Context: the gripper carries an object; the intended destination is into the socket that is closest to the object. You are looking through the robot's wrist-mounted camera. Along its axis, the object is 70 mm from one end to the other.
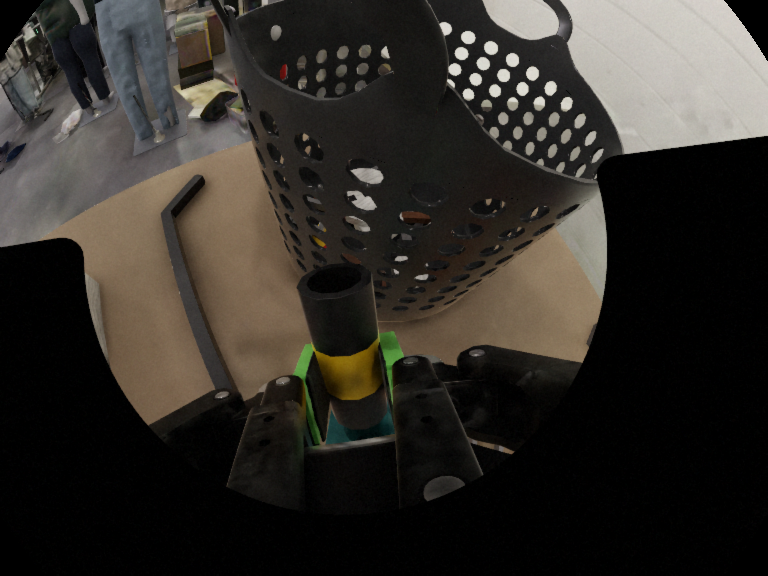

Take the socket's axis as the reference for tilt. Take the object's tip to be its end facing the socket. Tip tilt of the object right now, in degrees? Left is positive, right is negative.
-2°

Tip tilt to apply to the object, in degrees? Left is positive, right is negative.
+2°

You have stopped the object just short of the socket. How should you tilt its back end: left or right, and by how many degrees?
Right, 2°

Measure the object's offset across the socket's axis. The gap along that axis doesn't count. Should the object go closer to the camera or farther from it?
Farther

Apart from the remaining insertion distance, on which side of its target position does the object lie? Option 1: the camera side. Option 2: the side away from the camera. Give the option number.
1

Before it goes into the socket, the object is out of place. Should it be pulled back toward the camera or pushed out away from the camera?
Pushed out

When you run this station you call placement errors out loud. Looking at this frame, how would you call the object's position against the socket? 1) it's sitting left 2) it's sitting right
1
